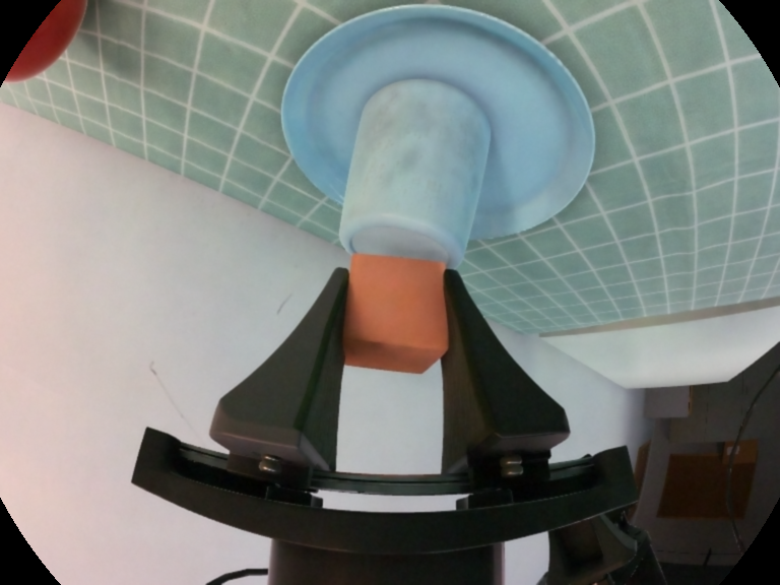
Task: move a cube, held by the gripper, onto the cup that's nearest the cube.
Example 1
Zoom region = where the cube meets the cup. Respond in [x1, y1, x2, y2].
[250, 150, 540, 440]
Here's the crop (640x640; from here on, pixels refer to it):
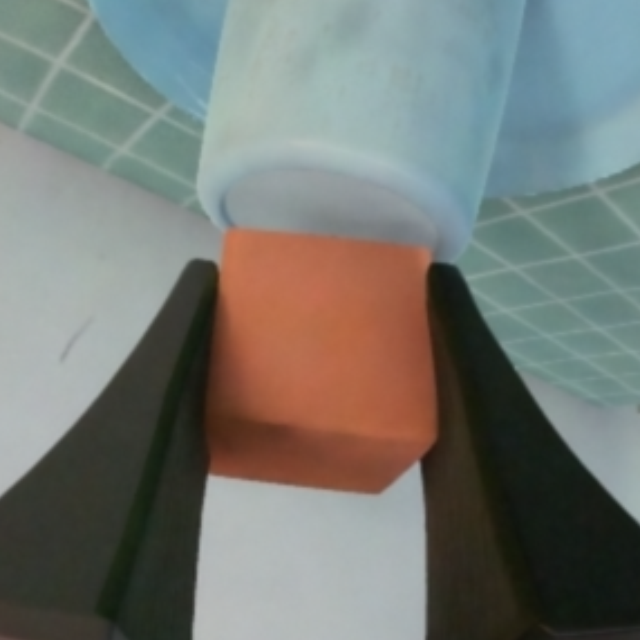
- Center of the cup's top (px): [330, 226]
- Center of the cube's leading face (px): [315, 289]
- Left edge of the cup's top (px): [196, 199]
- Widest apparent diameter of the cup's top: 276 px
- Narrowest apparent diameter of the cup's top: 123 px
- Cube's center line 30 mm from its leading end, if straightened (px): [282, 446]
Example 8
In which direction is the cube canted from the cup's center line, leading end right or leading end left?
Left
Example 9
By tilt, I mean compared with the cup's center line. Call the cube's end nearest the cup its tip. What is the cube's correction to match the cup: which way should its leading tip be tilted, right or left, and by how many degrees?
Right, 8 degrees
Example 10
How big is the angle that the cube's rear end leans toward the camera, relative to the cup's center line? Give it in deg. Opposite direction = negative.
10
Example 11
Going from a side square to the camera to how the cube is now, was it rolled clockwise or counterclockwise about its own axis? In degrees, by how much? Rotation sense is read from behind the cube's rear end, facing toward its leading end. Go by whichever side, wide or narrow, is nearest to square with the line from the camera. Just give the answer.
Clockwise, 7°
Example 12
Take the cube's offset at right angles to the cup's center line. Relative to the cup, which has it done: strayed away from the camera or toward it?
toward
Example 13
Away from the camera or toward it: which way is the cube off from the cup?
toward
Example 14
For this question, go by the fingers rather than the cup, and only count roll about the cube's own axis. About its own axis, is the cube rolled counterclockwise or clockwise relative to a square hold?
Clockwise
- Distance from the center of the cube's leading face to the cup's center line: 4 mm
